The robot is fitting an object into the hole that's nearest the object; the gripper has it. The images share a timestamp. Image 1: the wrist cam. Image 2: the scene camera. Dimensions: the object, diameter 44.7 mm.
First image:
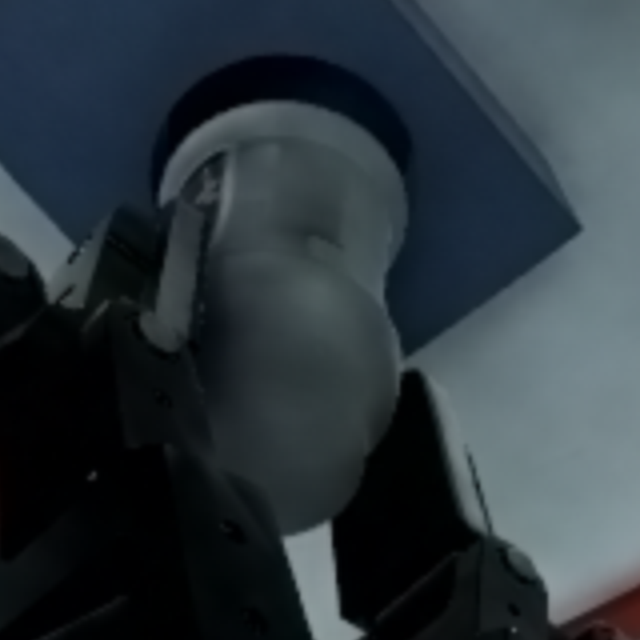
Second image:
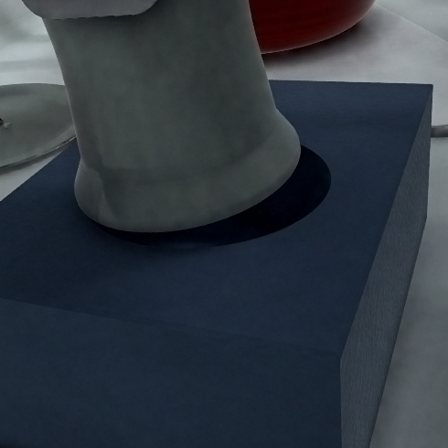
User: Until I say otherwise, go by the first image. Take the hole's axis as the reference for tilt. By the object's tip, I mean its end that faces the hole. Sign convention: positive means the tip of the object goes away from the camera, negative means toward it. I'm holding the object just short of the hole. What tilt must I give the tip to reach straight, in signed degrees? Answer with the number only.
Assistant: 6
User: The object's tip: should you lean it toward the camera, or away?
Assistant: away
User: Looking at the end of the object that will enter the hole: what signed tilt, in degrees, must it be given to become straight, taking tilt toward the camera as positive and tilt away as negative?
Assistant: -6°
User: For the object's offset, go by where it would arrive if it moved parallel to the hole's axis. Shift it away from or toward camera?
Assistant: Toward
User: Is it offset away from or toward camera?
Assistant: Away
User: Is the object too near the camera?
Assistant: No
